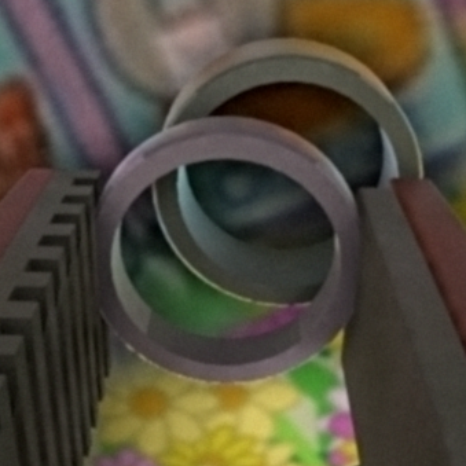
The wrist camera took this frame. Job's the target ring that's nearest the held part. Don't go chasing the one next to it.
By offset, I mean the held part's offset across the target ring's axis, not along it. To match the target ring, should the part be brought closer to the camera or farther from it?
Closer
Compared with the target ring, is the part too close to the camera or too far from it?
Too far
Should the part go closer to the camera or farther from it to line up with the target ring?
Closer
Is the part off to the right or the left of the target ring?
It's off to the left.
